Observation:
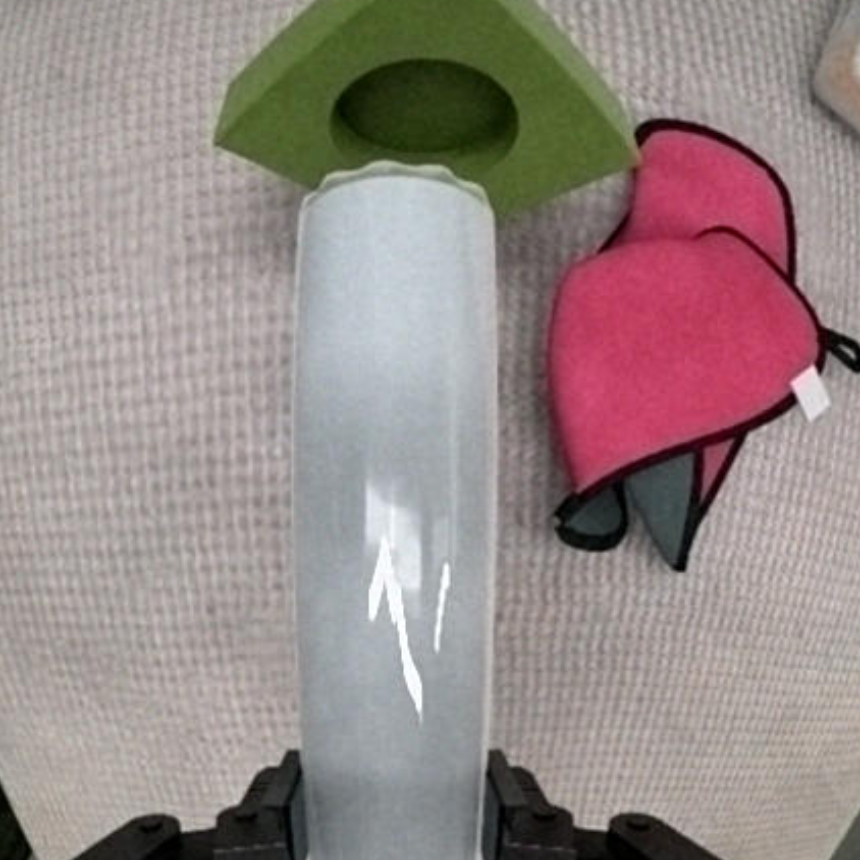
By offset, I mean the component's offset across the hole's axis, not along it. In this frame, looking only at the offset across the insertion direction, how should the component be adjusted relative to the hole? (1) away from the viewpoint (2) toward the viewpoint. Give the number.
1

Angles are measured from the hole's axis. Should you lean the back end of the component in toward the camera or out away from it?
toward

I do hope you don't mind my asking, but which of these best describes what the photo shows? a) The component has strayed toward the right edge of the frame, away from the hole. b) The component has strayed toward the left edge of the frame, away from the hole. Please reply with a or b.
b

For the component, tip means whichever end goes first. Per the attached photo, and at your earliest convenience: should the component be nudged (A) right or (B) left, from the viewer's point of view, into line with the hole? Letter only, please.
A
